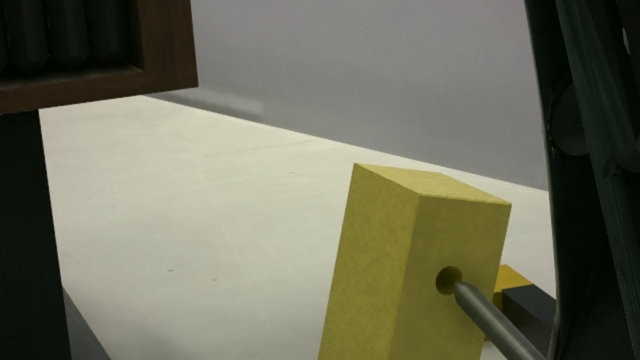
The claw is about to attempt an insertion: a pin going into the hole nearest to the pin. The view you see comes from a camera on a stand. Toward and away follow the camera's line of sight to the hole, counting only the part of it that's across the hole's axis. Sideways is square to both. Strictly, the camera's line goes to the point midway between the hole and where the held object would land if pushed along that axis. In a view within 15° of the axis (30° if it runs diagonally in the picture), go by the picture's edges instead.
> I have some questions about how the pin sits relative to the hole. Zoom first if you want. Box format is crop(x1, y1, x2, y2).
crop(400, 210, 540, 350)
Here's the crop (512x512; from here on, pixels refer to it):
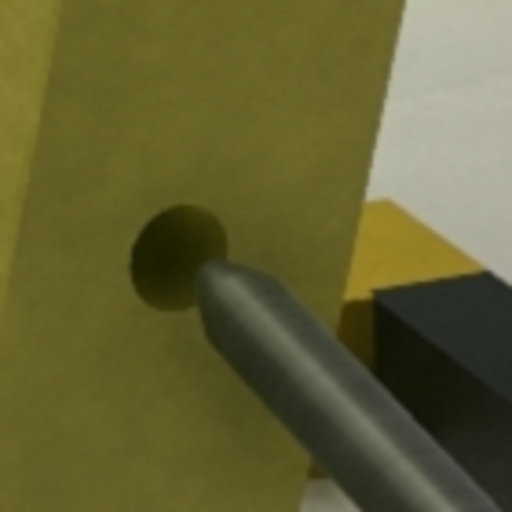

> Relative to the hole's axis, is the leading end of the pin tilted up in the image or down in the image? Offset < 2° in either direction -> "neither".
up

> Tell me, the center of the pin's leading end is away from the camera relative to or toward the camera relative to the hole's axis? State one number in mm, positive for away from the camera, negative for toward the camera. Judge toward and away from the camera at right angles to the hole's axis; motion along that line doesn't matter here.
0.3

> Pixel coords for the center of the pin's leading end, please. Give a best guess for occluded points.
(212, 277)

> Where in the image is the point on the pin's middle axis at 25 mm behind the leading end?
(398, 477)

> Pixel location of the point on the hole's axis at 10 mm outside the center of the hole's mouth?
(258, 305)

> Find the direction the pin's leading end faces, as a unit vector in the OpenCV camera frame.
[-0.33, -0.39, 0.86]

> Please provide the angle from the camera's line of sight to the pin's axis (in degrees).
39°

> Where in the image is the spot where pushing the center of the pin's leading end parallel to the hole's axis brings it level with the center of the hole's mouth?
(182, 259)
